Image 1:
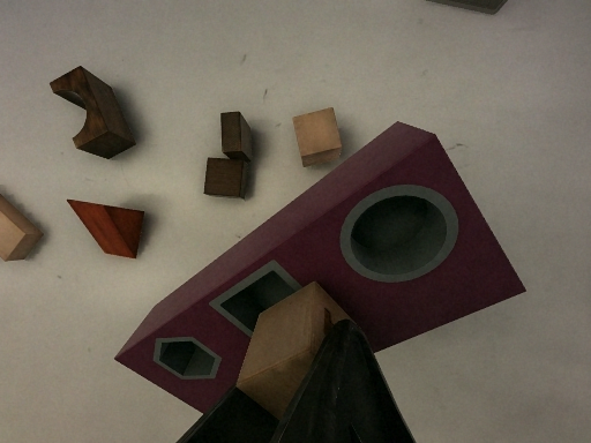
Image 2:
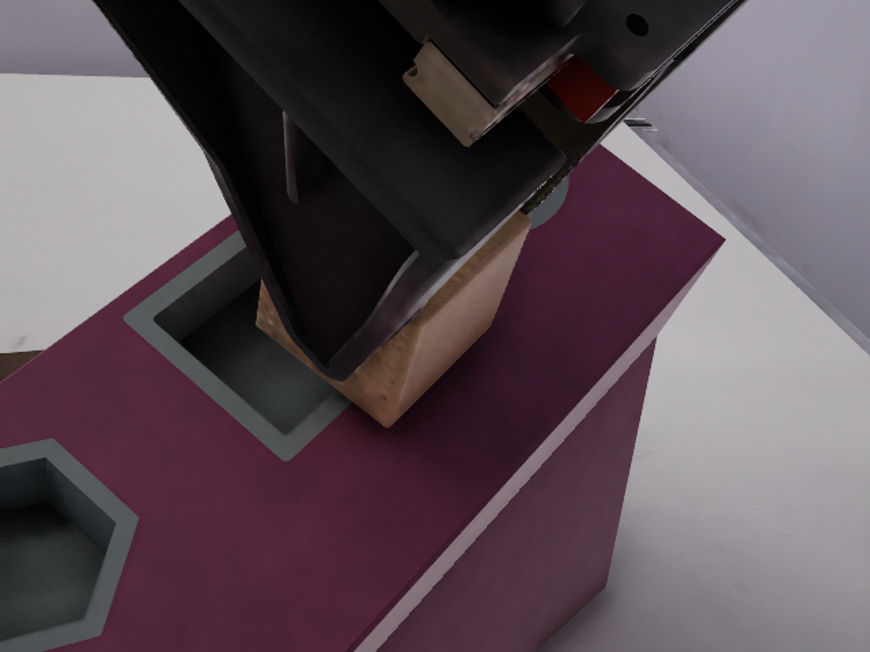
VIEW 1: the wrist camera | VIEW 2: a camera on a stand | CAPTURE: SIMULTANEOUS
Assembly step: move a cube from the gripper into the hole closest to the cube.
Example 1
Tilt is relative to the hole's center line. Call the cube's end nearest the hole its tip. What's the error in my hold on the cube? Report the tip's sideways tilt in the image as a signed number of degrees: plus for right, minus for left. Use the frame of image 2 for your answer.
3°
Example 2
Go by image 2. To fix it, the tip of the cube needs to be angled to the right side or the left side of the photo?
It needs to be angled to the left side.
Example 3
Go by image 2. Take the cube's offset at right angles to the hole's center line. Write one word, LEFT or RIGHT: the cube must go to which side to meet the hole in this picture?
LEFT
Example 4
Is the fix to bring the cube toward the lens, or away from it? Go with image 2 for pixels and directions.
Toward the lens, 4 mm.
